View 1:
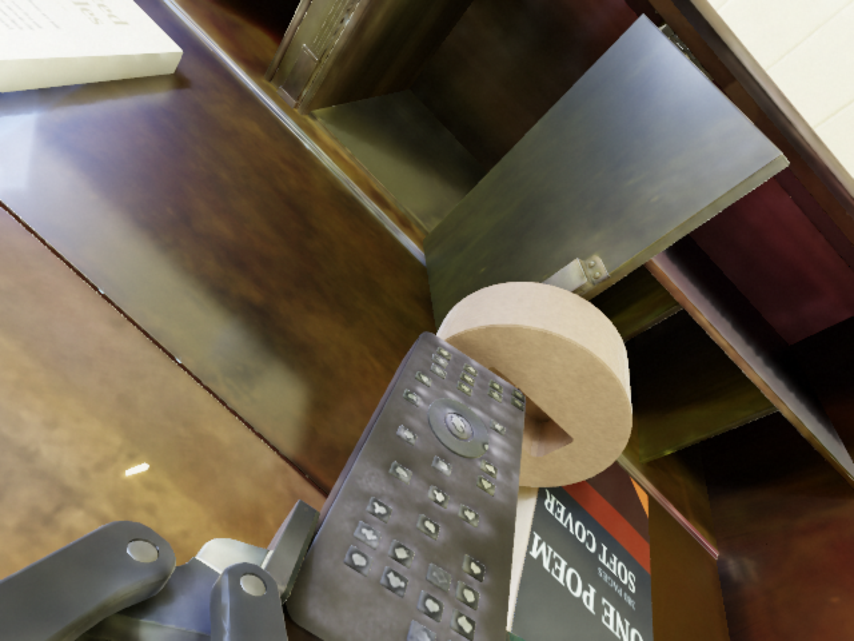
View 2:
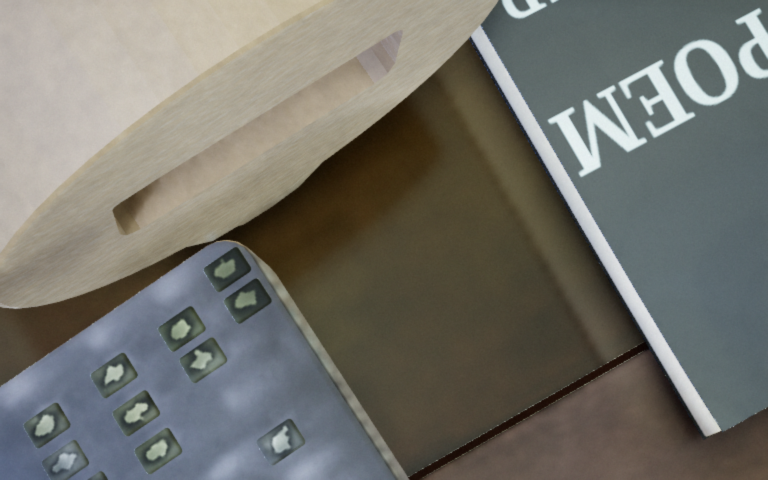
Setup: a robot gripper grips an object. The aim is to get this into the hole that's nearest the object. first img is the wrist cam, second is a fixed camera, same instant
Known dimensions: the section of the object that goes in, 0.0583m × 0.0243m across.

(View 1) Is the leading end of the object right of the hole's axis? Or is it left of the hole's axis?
left
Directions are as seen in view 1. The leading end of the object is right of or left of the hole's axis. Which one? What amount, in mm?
30.2 mm left
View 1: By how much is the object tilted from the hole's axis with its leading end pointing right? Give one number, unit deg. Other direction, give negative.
-3
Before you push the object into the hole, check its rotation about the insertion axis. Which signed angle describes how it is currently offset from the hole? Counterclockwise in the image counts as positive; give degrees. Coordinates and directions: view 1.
+11°
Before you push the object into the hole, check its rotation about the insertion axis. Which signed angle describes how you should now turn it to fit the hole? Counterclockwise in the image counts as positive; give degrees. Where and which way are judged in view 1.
-11°
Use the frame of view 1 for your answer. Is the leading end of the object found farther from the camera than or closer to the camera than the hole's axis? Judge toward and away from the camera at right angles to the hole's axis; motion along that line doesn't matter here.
closer
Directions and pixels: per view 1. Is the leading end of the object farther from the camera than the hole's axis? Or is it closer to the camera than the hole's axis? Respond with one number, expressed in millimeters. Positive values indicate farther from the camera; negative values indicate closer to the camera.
-31.9
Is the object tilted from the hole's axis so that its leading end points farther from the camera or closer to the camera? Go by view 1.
farther
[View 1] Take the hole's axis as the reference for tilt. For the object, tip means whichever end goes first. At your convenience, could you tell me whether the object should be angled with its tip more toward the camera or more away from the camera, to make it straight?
Toward
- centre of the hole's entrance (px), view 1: (515, 414)
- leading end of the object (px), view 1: (464, 376)
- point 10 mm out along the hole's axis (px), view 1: (512, 428)
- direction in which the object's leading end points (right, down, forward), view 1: [0.23, -0.44, 0.87]
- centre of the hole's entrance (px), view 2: (259, 136)
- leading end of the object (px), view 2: (112, 331)
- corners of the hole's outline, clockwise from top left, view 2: (111, 207), (404, 26), (392, 72), (121, 240)
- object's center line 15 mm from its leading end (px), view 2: (155, 401)
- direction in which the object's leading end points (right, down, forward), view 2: [-0.54, -0.80, 0.26]
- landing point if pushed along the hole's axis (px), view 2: (57, 246)
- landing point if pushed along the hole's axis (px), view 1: (472, 354)
